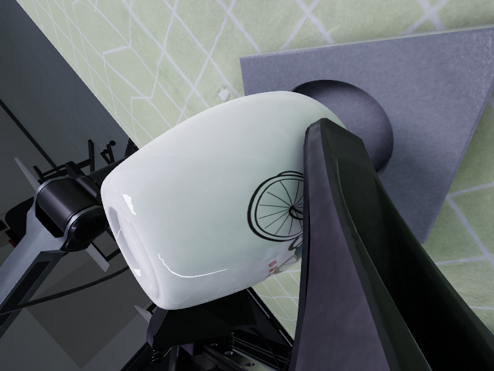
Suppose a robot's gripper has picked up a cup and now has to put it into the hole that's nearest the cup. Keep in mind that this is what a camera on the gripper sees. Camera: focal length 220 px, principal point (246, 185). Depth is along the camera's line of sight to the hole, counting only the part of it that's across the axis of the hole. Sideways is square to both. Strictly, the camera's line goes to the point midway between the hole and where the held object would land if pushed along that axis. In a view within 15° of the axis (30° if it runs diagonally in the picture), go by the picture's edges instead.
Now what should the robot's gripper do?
Tilt the cup's tail end 11.4 degrees right and 3.1 degrees away from the camera, pivoting on its leading end. Shift the cup 5.0 mm right and 0.9 mm away from the camera. Then push it straight in.

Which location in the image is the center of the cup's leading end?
(281, 170)

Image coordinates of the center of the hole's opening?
(320, 144)

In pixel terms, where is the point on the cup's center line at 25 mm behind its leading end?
(248, 187)

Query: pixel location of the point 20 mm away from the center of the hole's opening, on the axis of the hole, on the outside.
(307, 157)

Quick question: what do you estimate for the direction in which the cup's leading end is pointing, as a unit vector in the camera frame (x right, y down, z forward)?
[0.69, -0.34, 0.64]

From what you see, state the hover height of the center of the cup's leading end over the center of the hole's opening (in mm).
44.4

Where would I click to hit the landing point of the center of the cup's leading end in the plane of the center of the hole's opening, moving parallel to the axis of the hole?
(315, 137)

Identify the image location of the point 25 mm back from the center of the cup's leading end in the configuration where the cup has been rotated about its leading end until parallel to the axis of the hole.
(254, 197)
